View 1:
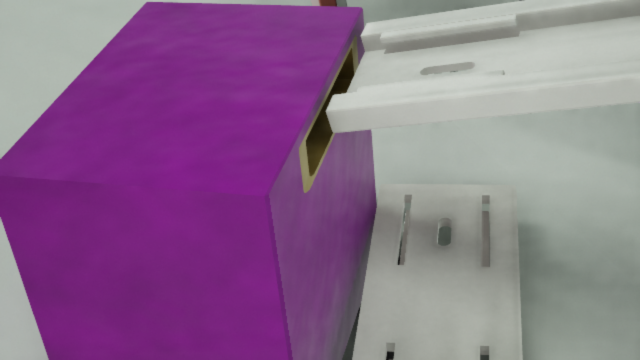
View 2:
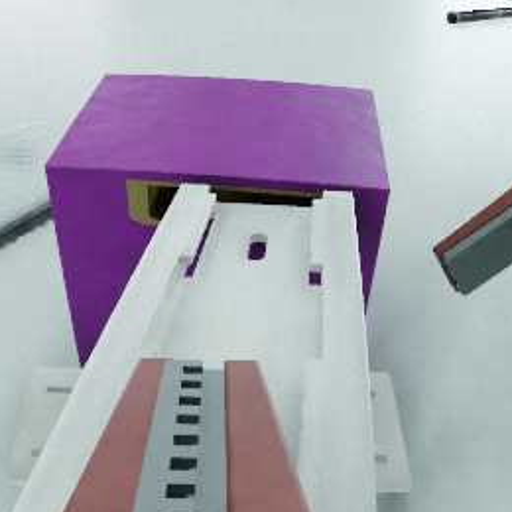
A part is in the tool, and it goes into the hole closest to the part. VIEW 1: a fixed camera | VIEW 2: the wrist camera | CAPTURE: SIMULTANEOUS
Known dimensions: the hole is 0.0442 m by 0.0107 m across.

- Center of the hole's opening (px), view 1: [332, 110]
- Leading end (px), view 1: [350, 75]
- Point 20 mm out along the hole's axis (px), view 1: [416, 115]
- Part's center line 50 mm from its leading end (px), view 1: [565, 48]
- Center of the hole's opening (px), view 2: [236, 209]
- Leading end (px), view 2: [266, 199]
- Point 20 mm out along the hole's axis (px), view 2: [227, 258]
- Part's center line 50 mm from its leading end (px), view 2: [243, 305]
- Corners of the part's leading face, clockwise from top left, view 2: [181, 183], [352, 191], [350, 217], [182, 208]
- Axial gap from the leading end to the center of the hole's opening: 3.1 mm
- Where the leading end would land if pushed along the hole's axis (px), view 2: [266, 192]
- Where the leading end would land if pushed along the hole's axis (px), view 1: [337, 74]
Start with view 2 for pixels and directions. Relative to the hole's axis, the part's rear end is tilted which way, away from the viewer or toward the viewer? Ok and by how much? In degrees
Toward, 11°
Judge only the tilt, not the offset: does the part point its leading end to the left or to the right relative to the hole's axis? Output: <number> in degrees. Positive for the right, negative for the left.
2
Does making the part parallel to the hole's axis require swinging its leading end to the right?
No
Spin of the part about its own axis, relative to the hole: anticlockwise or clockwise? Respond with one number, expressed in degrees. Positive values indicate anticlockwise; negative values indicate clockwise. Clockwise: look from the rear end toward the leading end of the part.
3
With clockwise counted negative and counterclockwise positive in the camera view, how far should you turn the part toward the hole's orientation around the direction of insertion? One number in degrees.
-3°
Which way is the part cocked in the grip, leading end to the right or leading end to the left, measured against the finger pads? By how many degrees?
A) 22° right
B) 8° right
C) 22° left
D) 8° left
B
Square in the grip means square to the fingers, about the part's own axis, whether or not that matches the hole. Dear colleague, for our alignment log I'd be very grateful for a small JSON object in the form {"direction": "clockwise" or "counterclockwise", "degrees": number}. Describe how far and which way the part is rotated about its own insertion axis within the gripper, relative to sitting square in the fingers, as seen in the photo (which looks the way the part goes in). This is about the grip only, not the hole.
{"direction": "counterclockwise", "degrees": 2}
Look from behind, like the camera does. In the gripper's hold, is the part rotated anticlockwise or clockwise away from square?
It's rotated anticlockwise by 2 degrees.
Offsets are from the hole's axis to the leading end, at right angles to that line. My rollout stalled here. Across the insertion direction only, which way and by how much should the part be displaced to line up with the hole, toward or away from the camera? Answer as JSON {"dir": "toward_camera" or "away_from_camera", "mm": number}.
{"dir": "away_from_camera", "mm": 6.2}
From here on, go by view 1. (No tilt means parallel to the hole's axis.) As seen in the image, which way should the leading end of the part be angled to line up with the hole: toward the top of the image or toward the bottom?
top
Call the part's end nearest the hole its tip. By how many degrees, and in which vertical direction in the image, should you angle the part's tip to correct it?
9° up
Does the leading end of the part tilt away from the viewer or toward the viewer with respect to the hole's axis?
Away
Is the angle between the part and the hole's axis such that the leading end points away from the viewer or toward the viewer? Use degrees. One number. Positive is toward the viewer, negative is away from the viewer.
-7
